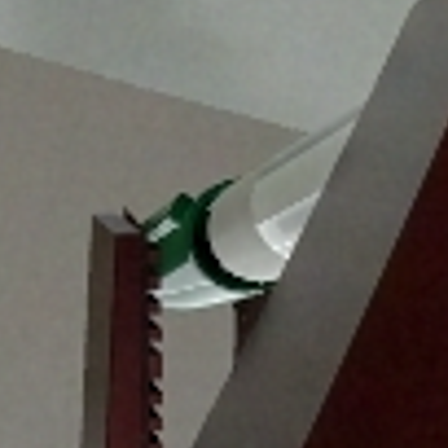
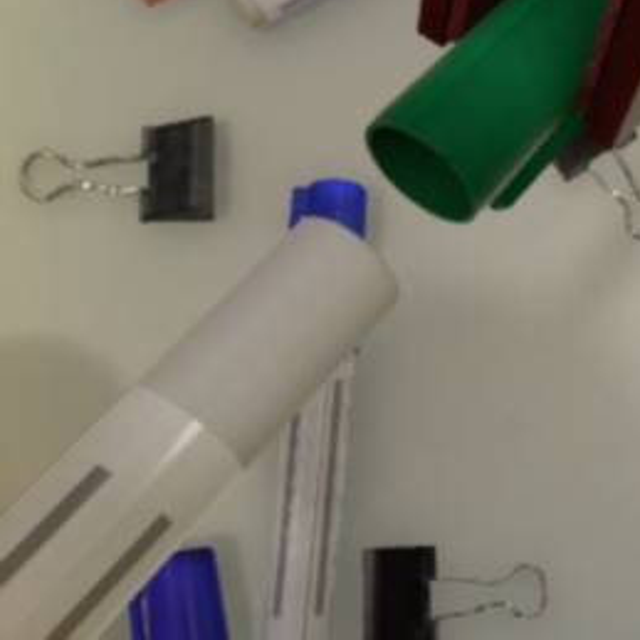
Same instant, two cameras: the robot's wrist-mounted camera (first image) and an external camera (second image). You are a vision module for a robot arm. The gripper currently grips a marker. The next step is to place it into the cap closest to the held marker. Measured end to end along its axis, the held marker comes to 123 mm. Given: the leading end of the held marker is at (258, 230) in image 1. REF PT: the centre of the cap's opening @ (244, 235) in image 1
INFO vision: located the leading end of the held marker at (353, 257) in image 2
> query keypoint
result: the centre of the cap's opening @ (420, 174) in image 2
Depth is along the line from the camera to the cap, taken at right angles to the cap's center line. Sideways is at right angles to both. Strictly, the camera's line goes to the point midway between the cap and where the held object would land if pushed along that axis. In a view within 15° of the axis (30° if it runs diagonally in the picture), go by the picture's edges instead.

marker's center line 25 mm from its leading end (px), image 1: (312, 203)
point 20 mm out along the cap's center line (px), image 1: (284, 213)
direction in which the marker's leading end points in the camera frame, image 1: [-0.27, 0.34, 0.90]
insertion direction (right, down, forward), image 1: [-0.27, 0.36, 0.89]
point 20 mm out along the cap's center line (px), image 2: (298, 299)
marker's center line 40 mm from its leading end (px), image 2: (51, 572)
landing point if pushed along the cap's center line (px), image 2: (432, 176)
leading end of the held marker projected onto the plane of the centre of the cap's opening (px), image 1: (233, 244)

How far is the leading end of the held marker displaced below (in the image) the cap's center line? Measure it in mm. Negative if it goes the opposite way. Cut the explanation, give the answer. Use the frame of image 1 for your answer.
0

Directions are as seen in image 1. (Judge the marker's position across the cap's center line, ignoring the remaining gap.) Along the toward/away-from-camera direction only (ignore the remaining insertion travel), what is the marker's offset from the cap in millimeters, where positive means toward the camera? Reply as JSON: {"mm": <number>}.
{"mm": 2}

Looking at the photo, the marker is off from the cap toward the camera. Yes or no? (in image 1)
Yes

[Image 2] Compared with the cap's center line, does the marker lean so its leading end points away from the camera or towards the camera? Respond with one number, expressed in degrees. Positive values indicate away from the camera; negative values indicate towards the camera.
1

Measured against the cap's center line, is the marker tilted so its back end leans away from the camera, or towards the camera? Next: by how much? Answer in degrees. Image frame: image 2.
towards, 1°

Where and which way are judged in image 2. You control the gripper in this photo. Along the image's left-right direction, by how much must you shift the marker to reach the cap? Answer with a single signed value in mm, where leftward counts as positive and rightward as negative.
+1 mm

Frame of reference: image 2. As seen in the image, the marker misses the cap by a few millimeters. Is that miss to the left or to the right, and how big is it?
To the right, 1 mm
